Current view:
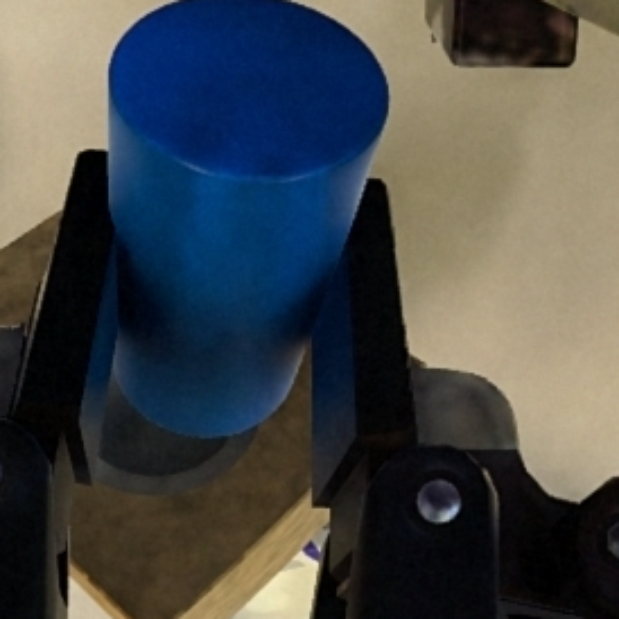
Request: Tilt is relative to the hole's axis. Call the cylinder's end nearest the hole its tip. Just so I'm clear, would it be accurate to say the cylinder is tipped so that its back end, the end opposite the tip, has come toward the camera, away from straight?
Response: Yes

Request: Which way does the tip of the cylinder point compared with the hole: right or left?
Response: Left

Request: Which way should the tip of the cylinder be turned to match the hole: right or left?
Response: Right

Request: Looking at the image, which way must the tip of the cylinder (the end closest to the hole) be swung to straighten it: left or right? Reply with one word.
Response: right

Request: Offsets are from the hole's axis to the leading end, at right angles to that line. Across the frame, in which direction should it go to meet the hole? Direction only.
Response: left

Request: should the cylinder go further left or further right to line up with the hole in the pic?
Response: further left

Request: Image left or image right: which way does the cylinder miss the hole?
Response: Image right

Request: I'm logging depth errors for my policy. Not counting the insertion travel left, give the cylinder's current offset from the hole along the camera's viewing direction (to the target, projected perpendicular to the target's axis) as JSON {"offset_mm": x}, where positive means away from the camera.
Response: {"offset_mm": -5.4}
